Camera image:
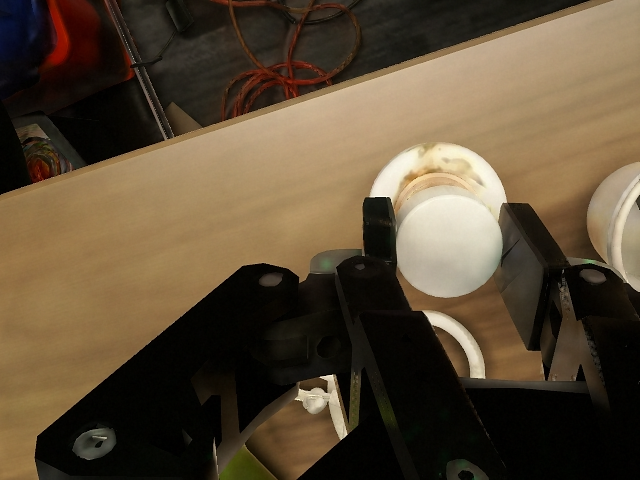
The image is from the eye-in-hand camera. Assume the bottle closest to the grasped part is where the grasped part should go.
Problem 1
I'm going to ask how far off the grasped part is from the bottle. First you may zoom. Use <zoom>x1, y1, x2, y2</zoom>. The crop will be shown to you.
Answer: <zoom>340, 120, 540, 320</zoom>
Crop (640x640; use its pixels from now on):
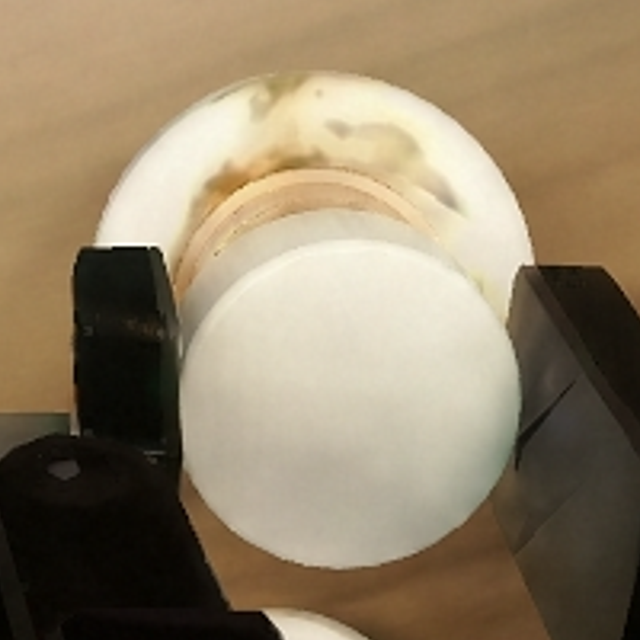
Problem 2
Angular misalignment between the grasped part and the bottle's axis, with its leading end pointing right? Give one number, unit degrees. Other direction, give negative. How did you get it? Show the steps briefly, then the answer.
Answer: Leading end at x=327, y=372
10 mm back along its center line: x=345, y=405
If it were straight, that would be at x=332, y=390
The difference has a component of 13.7 px right
At about 13.21 px/mm, that's 13.7 / 13.21 = 1.0 mm
Its back end leans asin(1.0 / 10) = 6° that way, so its leading end points left
Final answer: -6
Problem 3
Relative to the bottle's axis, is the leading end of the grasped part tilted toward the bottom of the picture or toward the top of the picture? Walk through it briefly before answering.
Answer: Leading end at x=327, y=372
10 mm back along its center line: x=345, y=405
If it were straight, that would be at x=332, y=390
The difference has a component of 14.1 px toward the bottom of the picture
At about 12.82 px/mm, that's 14.1 / 12.82 = 1.1 mm
Its back end leans asin(1.1 / 10) = 6° that way, so its leading end points toward the top of the picture
Final answer: Up
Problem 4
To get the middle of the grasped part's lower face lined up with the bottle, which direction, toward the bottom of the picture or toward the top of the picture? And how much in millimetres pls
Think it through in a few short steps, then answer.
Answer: Leading end at x=327, y=372, bottle at x=319, y=322
Gap along the axis ≈ 8.6 mm
Pushed straight on, it lands at x=324, y=357
Its miss has a component of 34.7 px toward the bottom of the picture
Scale that way ≈ 11.58 px/mm
Offset = 34.7 / 11.58 = 3.0 mm
Final answer: Up, 3.0 mm
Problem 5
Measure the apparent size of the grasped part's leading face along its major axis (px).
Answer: 338 px
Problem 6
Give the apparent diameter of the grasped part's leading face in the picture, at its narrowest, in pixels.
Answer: 317 px
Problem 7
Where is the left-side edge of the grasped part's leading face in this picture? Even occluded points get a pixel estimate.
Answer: x=160, y=372
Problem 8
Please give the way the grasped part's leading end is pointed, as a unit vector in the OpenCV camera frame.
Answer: [0.04, -0.26, 0.96]
